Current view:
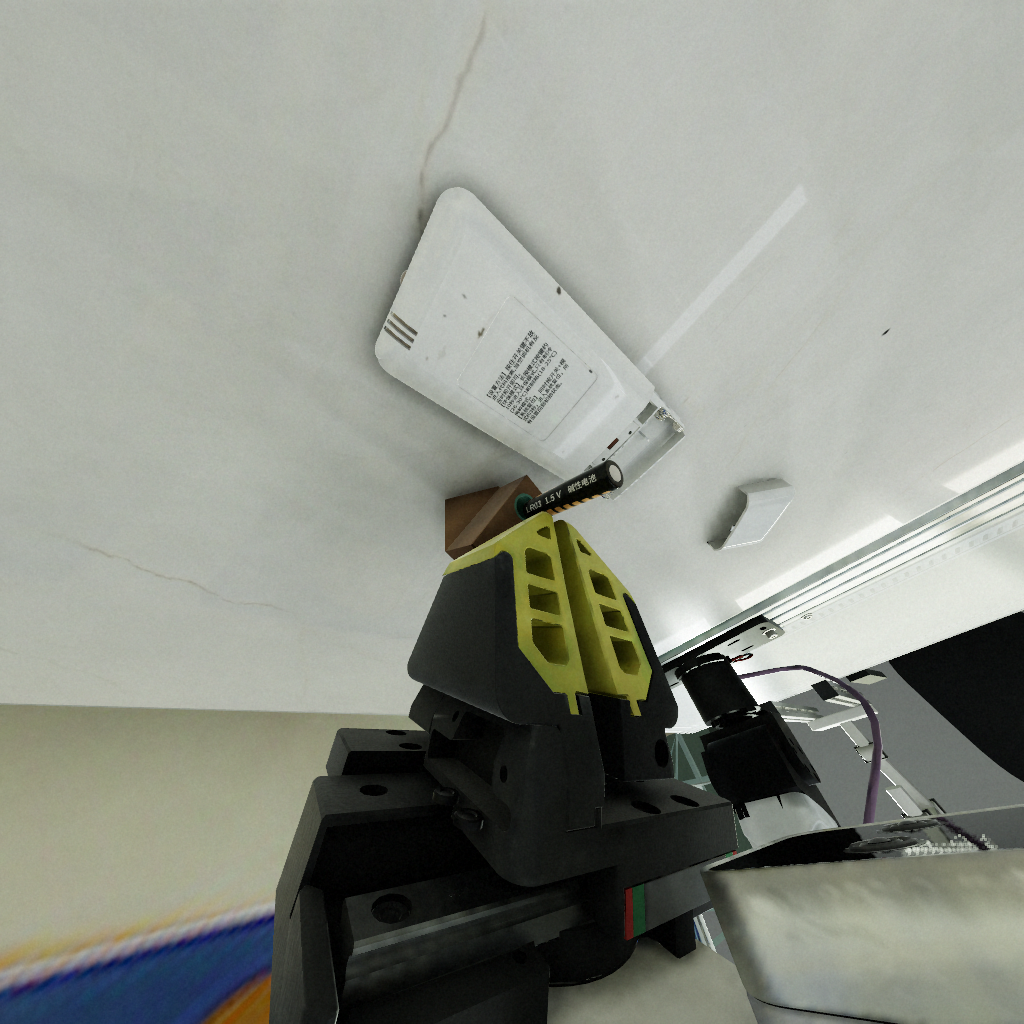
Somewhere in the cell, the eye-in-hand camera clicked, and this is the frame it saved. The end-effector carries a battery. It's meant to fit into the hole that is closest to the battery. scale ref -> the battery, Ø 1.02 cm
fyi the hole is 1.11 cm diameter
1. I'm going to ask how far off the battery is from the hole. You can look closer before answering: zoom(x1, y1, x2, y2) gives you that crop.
zoom(510, 450, 610, 550)
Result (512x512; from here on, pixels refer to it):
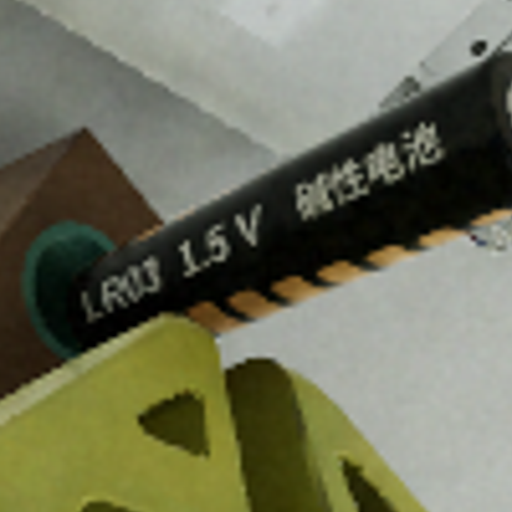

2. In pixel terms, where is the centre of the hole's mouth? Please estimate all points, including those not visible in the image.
(82, 294)

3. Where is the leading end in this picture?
(101, 322)

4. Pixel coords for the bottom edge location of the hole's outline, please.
(102, 353)

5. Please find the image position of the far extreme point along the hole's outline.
(125, 280)

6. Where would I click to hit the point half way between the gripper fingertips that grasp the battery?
(187, 325)

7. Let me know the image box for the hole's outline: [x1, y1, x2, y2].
[33, 234, 129, 355]

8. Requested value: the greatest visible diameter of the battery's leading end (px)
116 px

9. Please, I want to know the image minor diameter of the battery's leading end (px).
83 px

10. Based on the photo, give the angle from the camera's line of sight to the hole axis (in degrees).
42 deg

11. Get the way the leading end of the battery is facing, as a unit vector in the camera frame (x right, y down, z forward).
[-0.58, 0.29, 0.76]

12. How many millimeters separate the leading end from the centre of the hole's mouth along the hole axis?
3.6 mm

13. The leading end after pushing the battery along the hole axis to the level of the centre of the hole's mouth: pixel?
(75, 330)

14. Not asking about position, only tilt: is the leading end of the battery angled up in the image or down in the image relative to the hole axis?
down

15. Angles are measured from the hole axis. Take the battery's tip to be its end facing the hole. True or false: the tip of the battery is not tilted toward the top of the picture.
True

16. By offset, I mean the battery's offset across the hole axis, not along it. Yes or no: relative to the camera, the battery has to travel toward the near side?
No

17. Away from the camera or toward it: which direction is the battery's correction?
Away from the camera.
